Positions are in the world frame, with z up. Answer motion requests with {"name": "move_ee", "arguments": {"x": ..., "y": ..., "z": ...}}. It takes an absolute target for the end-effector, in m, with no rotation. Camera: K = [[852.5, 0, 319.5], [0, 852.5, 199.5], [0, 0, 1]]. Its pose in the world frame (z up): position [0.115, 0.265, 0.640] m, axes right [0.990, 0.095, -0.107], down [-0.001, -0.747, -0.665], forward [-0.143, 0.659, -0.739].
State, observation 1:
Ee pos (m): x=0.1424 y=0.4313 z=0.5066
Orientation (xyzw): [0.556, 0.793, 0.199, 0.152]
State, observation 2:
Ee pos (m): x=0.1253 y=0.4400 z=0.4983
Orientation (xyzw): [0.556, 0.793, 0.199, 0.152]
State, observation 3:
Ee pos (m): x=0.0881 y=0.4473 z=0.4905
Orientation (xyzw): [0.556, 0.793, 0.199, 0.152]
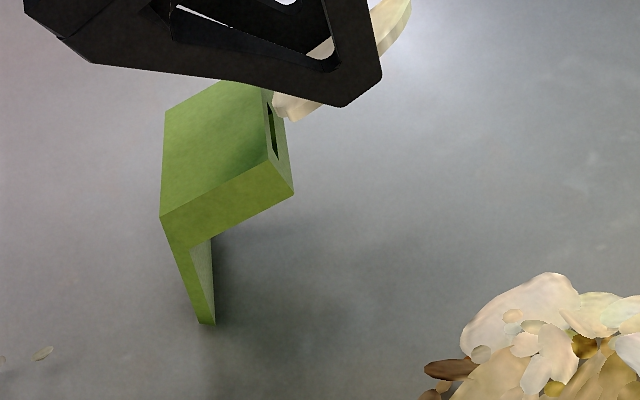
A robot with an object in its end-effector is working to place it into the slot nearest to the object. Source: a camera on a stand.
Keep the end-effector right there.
{"name": "move_ee", "arguments": {"x": 0.0881, "y": 0.4473, "z": 0.4905}}
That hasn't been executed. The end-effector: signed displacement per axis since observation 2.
x=-0.0372 y=0.0073 z=-0.0078
